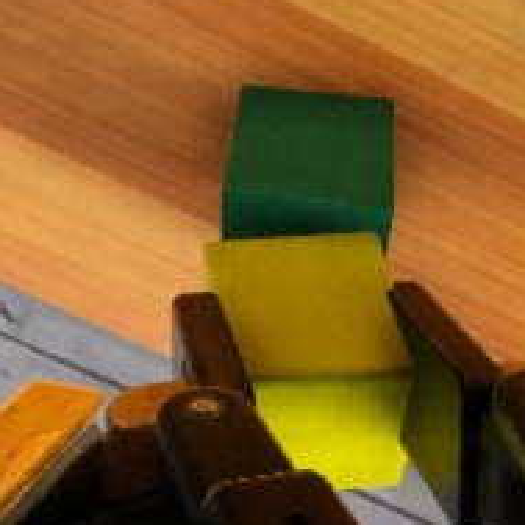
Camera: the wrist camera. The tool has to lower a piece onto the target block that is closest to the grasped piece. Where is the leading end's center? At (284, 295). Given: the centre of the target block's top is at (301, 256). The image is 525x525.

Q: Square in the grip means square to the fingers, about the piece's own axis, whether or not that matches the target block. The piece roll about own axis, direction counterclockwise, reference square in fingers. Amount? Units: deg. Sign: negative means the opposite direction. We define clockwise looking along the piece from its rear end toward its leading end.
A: 2
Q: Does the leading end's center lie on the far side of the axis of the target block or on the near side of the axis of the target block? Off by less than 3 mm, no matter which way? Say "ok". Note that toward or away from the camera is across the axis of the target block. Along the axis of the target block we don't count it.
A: far side
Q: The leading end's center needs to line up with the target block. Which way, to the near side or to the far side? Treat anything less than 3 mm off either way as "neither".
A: near side
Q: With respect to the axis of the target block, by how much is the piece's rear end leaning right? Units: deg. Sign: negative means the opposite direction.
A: 15
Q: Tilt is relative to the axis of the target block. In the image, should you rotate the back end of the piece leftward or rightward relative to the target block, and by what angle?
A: Leftward, 15°
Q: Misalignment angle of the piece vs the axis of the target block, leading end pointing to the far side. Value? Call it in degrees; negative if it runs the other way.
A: 4
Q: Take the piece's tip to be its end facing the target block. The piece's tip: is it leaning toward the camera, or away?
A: away
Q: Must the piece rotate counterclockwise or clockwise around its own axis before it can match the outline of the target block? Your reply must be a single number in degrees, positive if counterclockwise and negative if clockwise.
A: 0
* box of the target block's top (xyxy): [218, 189, 396, 319]
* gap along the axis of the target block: 6.2 mm
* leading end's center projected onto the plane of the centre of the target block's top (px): (287, 268)
